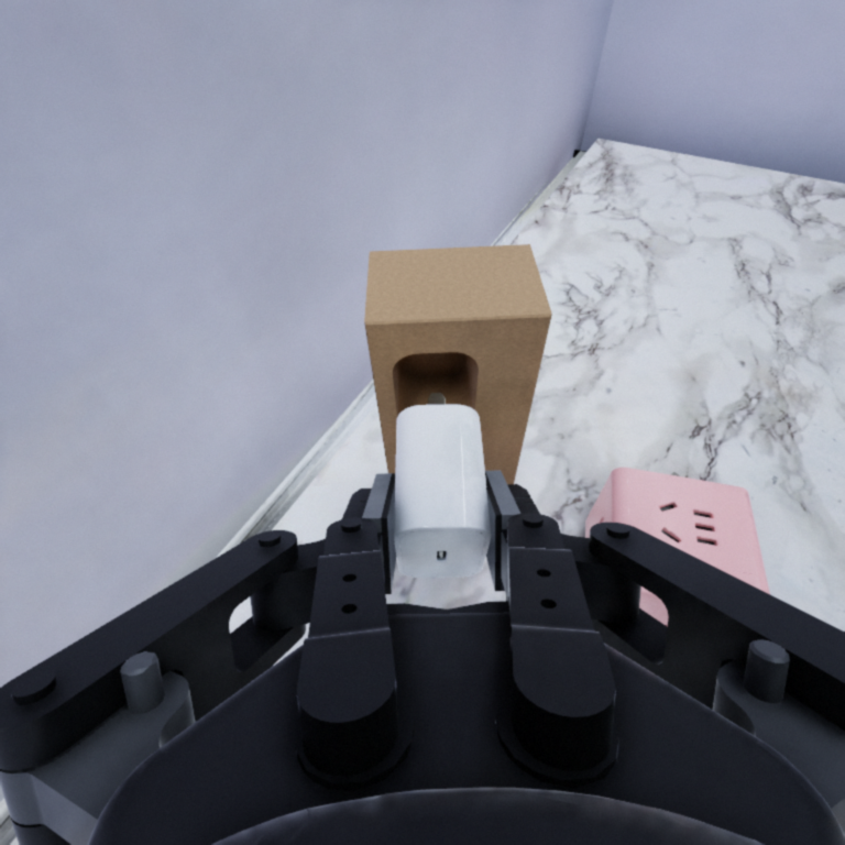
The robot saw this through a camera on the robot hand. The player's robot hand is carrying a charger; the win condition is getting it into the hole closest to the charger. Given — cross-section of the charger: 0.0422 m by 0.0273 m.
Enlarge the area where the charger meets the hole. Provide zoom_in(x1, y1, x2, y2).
zoom_in(340, 280, 670, 610)
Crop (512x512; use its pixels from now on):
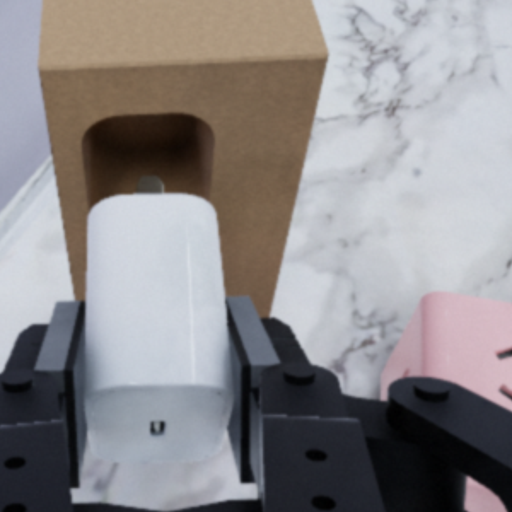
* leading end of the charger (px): (148, 193)
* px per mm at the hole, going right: 4.0
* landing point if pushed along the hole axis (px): (147, 174)
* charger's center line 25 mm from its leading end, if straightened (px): (154, 280)
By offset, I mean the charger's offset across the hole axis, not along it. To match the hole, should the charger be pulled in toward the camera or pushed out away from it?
Pushed out
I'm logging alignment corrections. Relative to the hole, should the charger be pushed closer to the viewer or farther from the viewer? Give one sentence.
It should be pushed farther from the viewer.
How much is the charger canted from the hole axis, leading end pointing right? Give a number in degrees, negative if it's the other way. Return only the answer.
1
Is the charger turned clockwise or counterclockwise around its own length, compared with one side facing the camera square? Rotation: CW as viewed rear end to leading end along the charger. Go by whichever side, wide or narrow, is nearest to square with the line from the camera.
clockwise
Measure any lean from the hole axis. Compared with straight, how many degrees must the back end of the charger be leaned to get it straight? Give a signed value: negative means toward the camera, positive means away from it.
-3°
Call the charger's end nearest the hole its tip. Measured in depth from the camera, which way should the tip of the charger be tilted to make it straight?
Away from the camera
